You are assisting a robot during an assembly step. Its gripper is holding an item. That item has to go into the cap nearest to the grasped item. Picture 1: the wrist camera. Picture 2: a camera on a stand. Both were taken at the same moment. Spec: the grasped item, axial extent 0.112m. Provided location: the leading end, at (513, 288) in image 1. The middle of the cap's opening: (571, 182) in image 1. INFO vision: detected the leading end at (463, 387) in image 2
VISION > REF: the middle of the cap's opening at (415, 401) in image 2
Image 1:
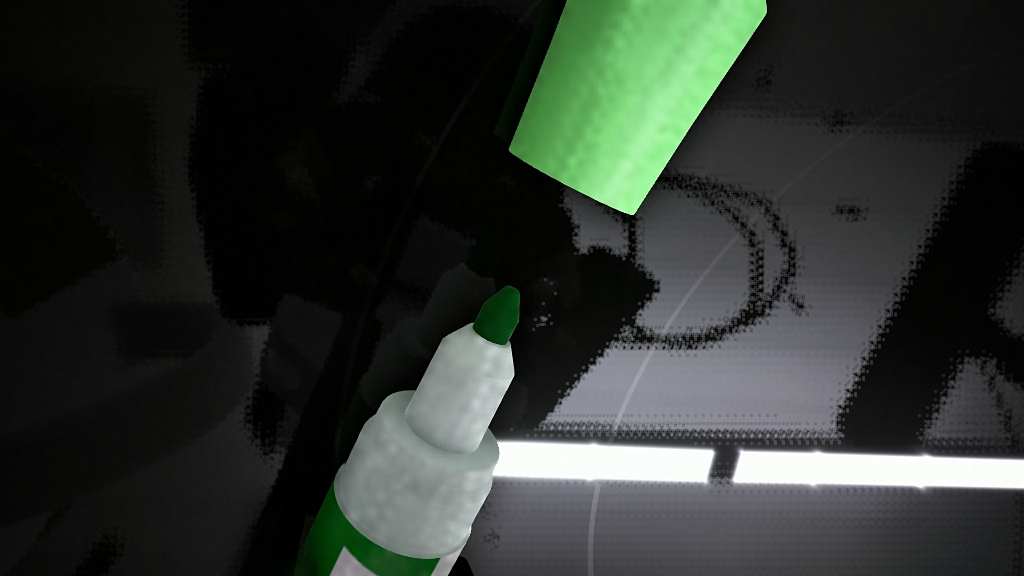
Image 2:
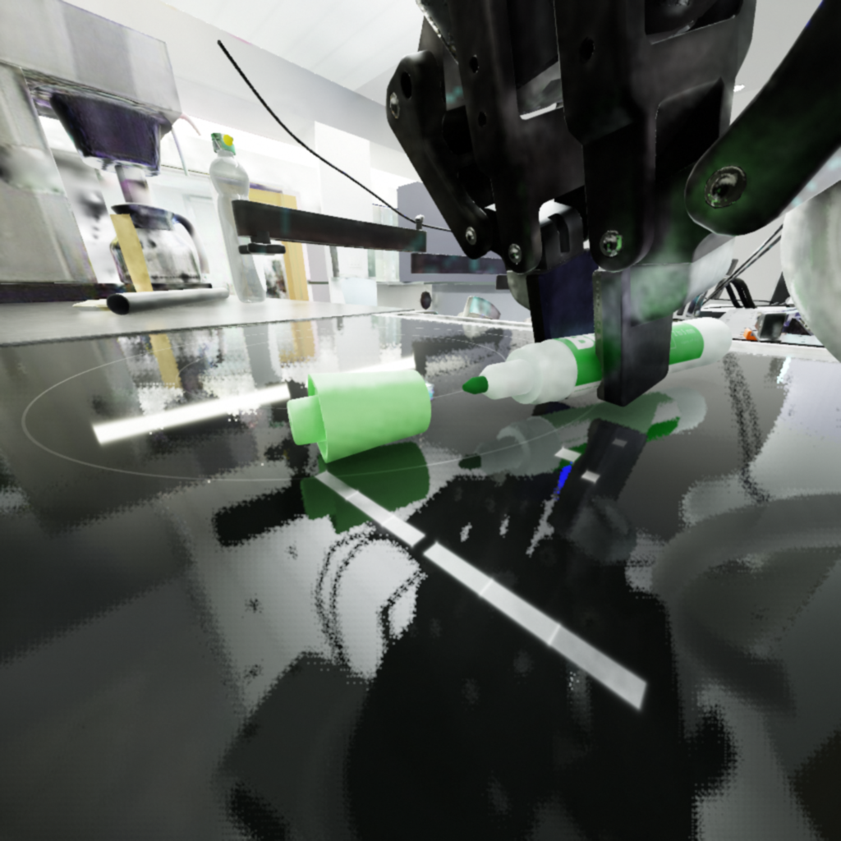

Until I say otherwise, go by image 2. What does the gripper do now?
It's lined up and straight, so slide it straight in.

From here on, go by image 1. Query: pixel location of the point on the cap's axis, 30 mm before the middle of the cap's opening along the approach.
(454, 405)

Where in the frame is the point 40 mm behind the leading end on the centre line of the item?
(374, 561)

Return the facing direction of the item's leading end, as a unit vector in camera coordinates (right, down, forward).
[0.44, -0.87, -0.24]

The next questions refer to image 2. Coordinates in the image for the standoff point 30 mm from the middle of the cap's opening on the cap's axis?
(513, 384)

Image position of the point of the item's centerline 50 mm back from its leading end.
(596, 362)

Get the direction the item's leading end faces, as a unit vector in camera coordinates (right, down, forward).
[-0.89, 0.20, -0.41]

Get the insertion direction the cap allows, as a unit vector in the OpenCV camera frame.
[-0.89, 0.18, -0.42]

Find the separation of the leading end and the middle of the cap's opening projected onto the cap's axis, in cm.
1.31 cm

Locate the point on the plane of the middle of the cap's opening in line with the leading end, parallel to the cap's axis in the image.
(417, 395)

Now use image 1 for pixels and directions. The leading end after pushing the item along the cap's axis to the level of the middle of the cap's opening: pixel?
(568, 182)

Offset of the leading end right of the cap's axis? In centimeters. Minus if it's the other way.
-0.02
